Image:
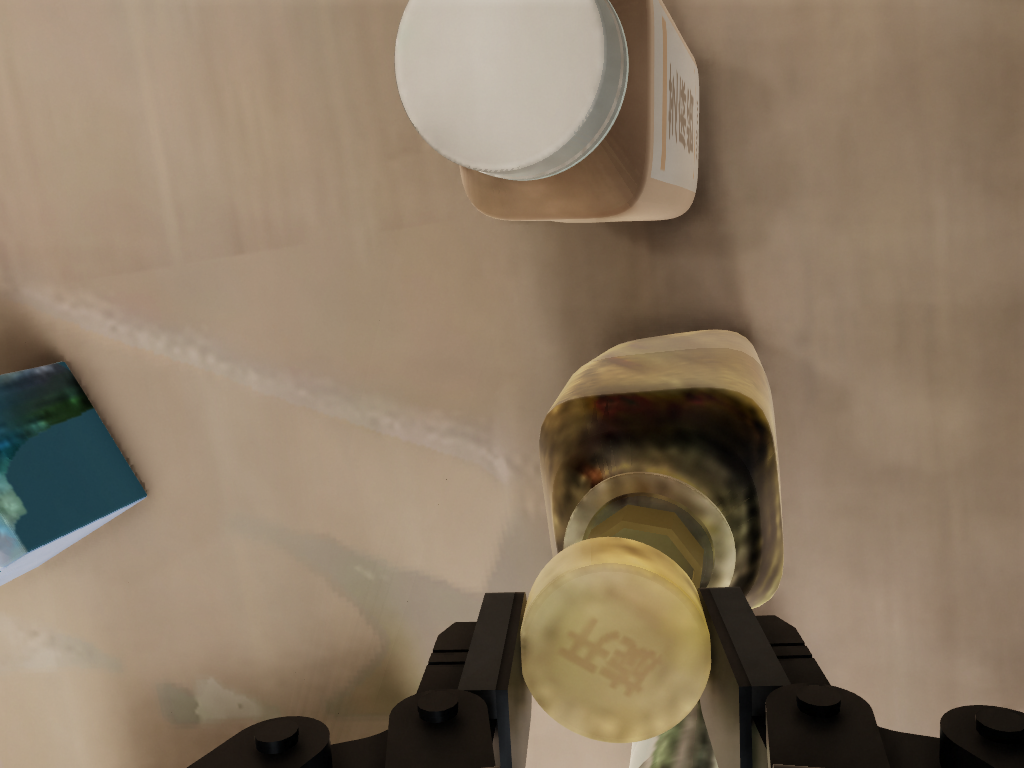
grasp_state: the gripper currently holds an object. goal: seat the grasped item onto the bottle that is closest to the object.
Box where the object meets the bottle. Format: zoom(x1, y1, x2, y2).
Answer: zoom(460, 388, 840, 768)
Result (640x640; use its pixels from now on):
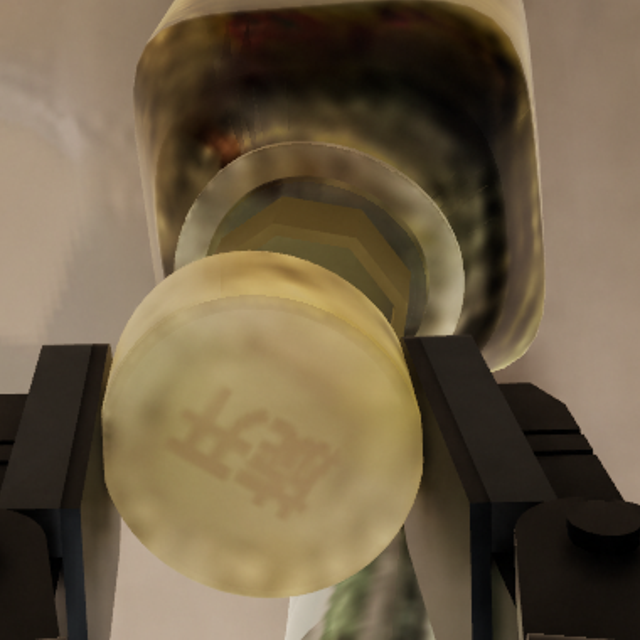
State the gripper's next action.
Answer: Swing the object's back end 8.6 degrees left and 8.2 degrees to the far side, pivoting on its leading end. Move the object 2.6 mm right and 2.3 mm to the far side. Then slide it straight on.
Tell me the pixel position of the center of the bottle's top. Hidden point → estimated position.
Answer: (301, 323)
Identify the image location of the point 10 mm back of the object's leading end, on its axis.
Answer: (263, 427)
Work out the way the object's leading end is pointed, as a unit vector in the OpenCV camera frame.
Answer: [0.06, -0.07, 1.00]
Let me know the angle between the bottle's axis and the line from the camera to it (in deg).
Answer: 22.9
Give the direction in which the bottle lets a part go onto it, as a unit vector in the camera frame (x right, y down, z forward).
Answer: [0.23, -0.17, 0.96]
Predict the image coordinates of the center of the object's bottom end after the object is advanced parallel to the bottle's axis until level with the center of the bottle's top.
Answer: (284, 299)
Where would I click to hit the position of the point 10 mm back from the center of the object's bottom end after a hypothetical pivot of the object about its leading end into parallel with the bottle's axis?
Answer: (244, 437)
